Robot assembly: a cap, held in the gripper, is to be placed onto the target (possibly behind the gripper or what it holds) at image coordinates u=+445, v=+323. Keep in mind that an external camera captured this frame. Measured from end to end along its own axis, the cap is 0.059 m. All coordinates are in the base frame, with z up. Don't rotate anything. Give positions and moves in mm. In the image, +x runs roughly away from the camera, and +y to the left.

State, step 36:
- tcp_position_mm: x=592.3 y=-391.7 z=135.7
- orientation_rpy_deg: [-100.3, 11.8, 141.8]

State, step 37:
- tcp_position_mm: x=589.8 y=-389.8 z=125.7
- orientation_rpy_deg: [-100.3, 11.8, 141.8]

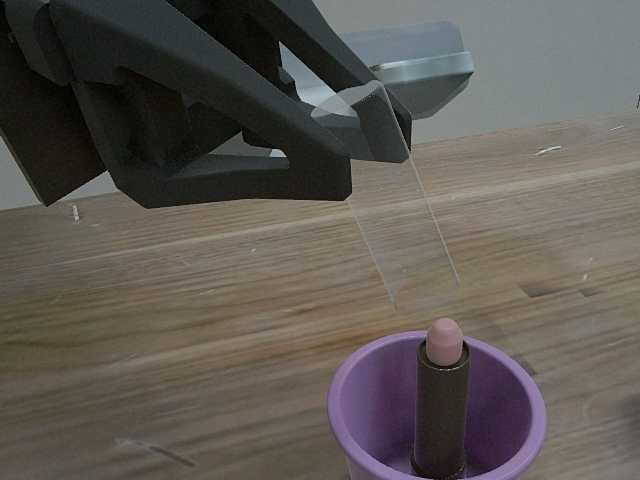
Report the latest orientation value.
[-100.3, 11.8, 141.8]

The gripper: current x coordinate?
589.8 mm

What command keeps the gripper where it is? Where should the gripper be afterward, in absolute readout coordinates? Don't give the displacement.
x=589.8 y=-389.8 z=125.7

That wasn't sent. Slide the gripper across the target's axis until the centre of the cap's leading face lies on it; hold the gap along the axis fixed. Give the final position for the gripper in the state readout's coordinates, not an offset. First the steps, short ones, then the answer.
Now at x=589.8 y=-389.8 z=125.7
Move by x=-5.9 y=-5.1 z=0.0
x: 589.8 - 5.9 = 583.9
y: -389.8 - 5.1 = -394.9
z: 125.7 + 0.0 = 125.7
Answer: x=583.9 y=-394.9 z=125.7
